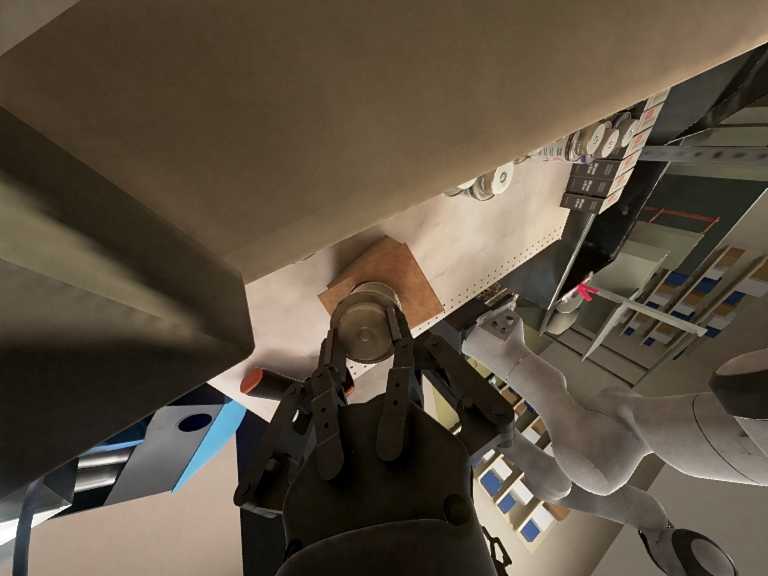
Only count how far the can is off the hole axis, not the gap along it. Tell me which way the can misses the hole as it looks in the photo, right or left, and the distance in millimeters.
Right, 5.0 millimeters

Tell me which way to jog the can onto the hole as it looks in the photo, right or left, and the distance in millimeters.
Left, 5.0 millimeters
